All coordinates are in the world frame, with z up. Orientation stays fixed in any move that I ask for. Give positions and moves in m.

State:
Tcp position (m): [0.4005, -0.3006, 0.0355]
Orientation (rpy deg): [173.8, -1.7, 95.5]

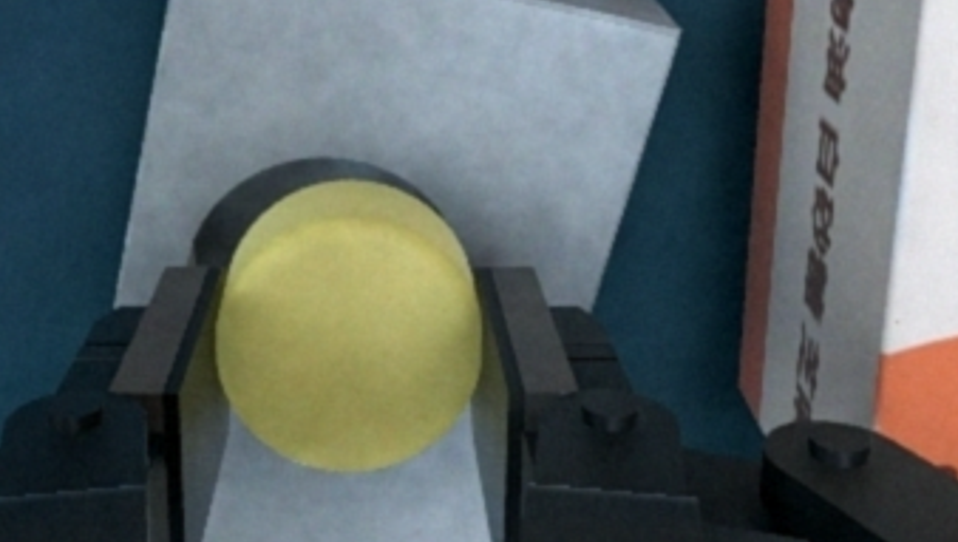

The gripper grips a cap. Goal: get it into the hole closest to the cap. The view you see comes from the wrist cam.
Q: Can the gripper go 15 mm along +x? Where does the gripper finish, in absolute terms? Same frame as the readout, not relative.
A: [0.4155, -0.3006, 0.0355]
